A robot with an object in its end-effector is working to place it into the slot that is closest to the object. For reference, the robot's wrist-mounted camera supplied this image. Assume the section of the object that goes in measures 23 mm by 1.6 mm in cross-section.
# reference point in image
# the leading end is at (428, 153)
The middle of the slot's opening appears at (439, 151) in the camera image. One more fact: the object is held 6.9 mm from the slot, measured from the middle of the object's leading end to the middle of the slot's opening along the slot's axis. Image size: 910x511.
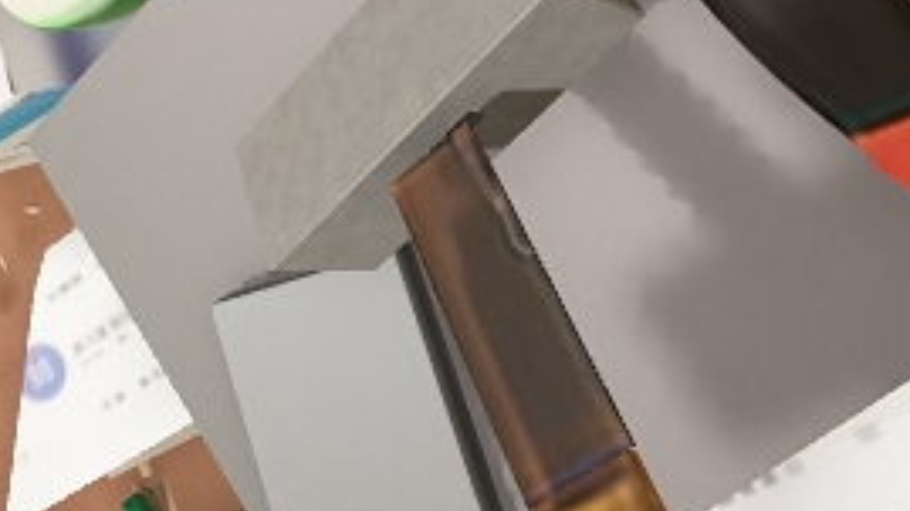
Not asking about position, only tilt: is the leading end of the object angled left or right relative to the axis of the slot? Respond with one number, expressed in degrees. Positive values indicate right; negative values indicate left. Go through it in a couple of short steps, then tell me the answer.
Leading end at (428, 153)
50 mm back along its center line: (544, 401)
If it were straight, that would be at (539, 397)
The difference has a component of 3.4 px right
At about 5.91 px/mm, that's 3.4 / 5.91 = 0.6 mm
Its tail end leans asin(0.6 / 50) = 1° that way, so its leading end points left
Answer: -1

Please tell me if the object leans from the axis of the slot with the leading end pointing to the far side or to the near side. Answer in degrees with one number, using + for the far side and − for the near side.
-6

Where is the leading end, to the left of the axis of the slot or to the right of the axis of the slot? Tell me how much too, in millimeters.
2.3 mm left

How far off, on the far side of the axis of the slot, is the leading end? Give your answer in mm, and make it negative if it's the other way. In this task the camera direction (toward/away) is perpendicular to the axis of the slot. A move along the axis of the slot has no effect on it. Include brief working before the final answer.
Leading end at (428, 153), slot at (439, 151)
Gap along the axis ≈ 6.9 mm
Pushed straight in, it lands at (416, 126)
Its miss has a component of 32.1 px to the near side
Scale that way ≈ 2.25 px/mm
Offset = 32.1 / 2.25 = 14.3 mm
Answer: -14.3
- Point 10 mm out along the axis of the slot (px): (456, 189)
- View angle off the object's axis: 68°
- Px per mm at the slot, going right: 4.5
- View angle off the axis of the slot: 62°
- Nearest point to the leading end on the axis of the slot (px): (451, 177)
